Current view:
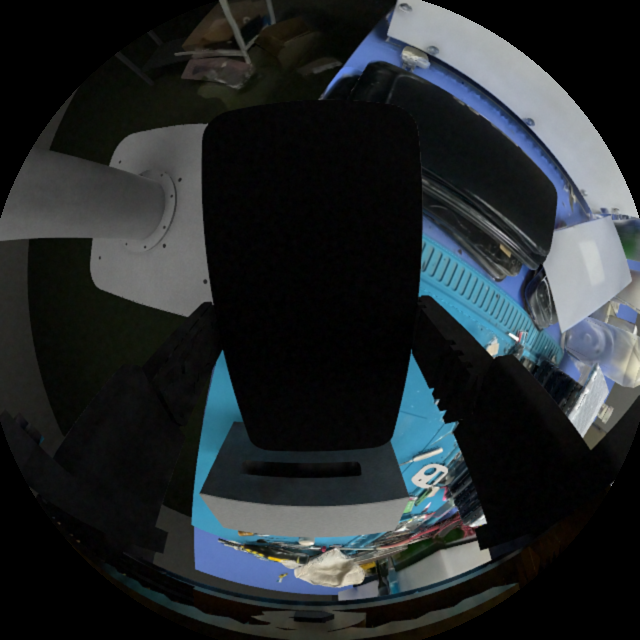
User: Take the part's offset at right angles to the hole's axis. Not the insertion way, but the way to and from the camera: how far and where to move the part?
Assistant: 8.4 mm farther from the camera
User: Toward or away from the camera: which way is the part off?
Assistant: Toward the camera
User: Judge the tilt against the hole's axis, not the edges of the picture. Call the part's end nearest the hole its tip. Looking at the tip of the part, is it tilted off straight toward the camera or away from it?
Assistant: Away
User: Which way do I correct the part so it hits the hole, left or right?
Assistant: left
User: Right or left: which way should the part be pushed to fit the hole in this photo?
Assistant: It should be pushed to the left.
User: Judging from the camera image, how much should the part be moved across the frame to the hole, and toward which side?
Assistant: 11.8 mm toward the left
